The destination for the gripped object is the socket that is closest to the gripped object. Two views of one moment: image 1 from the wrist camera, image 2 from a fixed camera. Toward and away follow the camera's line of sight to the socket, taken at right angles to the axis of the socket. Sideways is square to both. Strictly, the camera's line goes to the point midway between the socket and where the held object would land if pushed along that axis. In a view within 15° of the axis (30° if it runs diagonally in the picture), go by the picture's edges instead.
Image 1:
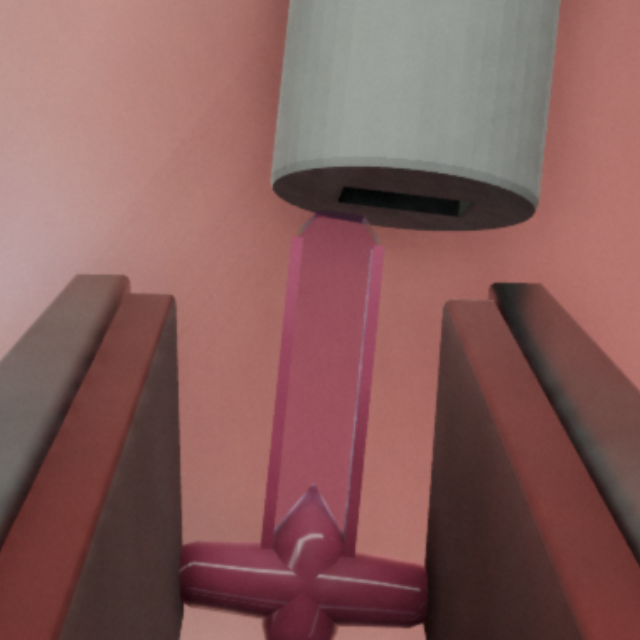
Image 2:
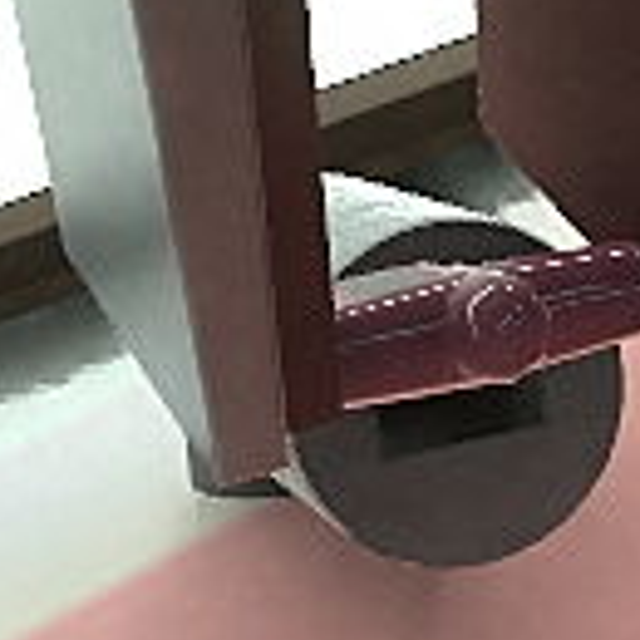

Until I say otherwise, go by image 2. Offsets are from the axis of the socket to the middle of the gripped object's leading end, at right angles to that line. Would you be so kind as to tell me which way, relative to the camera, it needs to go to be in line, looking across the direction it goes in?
Away from the camera
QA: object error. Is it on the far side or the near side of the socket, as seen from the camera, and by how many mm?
Near side, 8.3 mm
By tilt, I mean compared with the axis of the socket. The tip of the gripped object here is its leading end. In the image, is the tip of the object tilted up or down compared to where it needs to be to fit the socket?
down
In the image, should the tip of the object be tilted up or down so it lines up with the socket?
up
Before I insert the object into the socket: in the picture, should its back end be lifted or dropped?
Dropped
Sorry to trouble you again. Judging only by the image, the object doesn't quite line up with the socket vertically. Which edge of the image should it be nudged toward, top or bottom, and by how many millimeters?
Bottom, 2.9 mm
